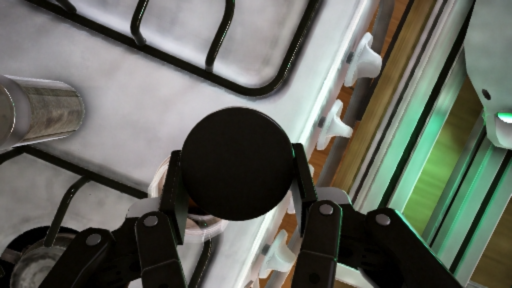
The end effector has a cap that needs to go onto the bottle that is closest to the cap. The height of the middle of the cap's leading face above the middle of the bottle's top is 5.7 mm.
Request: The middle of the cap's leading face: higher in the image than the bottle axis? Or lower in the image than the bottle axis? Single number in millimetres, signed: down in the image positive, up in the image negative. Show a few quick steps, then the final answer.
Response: Leading end at (237, 158), bottle at (191, 201)
Gap along the axis ≈ 5.7 mm
Pushed straight on, it lands at (237, 156)
Its miss has a component of 43.9 px up in the image
Scale that way ≈ 2.0 px/mm
Offset = 43.9 / 2.0 = 22.0 mm
Final answer: -22.0
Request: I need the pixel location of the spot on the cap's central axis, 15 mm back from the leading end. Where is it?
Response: (237, 164)
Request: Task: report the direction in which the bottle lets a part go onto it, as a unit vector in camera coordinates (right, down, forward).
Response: [-0.04, -0.11, 0.99]
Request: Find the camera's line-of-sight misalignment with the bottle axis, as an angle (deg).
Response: 17°
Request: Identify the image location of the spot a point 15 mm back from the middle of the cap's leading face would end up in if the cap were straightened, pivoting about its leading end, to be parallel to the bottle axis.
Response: (237, 163)
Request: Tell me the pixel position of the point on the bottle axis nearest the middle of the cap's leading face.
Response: (190, 204)
